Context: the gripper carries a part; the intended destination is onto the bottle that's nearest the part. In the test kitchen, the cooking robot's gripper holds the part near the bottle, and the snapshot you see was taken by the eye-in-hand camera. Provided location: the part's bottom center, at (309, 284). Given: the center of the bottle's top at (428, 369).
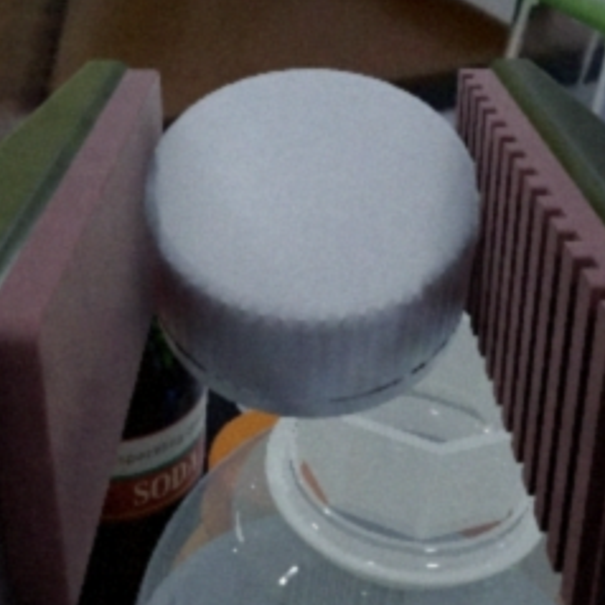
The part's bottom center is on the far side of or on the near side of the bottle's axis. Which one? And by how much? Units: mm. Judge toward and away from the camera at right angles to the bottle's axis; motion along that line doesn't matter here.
0.0 mm
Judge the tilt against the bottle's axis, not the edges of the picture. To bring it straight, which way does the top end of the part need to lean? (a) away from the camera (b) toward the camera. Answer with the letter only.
a
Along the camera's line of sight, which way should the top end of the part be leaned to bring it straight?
Away from the camera
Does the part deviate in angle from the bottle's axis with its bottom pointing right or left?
right
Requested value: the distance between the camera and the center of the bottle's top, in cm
11.1 cm
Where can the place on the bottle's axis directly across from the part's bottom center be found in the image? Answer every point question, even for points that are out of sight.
(441, 304)
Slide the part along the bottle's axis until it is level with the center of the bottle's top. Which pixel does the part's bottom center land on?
(302, 349)
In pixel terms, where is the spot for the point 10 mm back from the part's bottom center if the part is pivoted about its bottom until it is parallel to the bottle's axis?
(319, 194)
